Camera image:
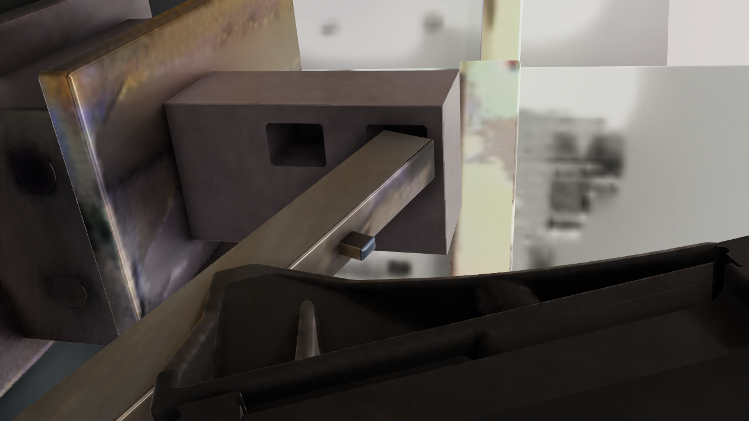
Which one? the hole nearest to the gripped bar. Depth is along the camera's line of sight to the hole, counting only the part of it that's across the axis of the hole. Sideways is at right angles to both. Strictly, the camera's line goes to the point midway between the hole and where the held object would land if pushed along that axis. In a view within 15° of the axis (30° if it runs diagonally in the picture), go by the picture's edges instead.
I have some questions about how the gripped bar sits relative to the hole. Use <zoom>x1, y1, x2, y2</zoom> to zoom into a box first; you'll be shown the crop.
<zoom>260, 60, 490, 290</zoom>
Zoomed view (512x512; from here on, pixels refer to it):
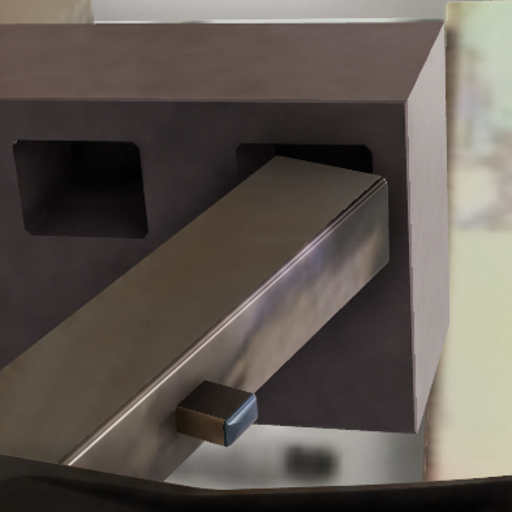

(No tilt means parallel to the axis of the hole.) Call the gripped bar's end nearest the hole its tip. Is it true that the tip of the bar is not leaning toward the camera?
No

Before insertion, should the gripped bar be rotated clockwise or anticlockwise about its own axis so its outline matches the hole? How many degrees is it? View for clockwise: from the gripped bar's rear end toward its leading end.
Anticlockwise, 2 deg

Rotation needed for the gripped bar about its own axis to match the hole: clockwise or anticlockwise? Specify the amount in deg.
Anticlockwise, 2 deg

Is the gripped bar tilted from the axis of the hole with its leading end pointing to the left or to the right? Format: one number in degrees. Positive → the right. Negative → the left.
13

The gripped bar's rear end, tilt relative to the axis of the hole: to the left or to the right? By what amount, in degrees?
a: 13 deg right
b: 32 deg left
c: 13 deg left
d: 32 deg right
c

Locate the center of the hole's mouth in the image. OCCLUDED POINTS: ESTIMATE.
(305, 194)

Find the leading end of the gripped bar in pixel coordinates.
(333, 207)

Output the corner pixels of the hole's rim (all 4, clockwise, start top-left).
(235, 143), (371, 145), (375, 245), (243, 241)

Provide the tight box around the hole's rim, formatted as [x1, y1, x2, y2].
[235, 143, 375, 245]

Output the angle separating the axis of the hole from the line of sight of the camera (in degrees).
25 deg

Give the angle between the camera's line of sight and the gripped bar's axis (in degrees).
39 deg

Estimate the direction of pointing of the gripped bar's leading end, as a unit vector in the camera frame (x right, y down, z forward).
[0.51, -0.47, 0.72]

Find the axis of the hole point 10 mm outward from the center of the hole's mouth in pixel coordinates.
(292, 218)

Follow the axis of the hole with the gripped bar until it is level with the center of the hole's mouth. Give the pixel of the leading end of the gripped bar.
(337, 199)

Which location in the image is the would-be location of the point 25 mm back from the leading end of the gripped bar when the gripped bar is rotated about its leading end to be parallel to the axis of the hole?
(300, 272)
